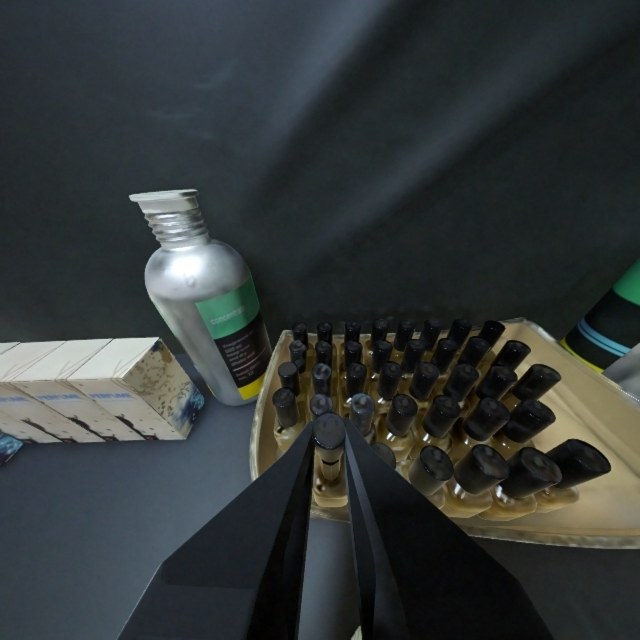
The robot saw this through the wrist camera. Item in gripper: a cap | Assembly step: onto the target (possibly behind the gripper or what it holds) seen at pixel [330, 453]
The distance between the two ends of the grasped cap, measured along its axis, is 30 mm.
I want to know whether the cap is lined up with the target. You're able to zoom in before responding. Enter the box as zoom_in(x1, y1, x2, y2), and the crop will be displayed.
zoom_in(280, 390, 380, 490)
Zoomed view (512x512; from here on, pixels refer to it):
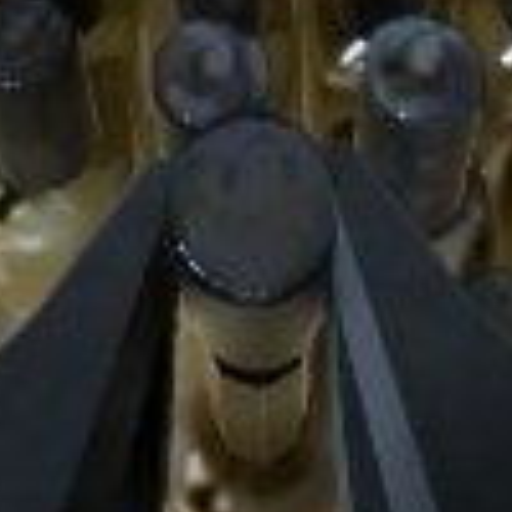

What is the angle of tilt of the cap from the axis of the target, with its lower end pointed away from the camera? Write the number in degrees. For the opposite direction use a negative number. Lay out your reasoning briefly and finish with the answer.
If it were straight, the cap would be seen about 20° from end-on
It's seen about 12° from end-on
Its top leans 20 - 12 = 8° towards the camera, so its lower end points away from the camera
So: 8

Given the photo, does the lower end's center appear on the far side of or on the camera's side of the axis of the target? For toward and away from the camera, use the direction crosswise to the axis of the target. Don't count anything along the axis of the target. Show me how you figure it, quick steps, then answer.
Lower end at [255, 283], target at [256, 323]
Gap along the axis ≈ 3.5 mm
Pushed straight on, it lands at [256, 296]
Its miss has a component of 27.2 px away from the camera
Scale that way ≈ 10.36 px/mm
Offset = 27.2 / 10.36 = 2.6 mm
So: far side

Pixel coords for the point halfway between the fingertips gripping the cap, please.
[250, 204]

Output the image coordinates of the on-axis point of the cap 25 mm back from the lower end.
[251, 215]

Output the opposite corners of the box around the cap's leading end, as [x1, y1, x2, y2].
[182, 203, 328, 372]

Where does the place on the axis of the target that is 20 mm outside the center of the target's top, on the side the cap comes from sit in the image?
[252, 243]

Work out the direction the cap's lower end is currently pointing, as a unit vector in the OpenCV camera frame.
[0.05, 0.70, 0.71]

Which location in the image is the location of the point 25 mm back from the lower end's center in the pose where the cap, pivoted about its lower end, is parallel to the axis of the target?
[251, 173]
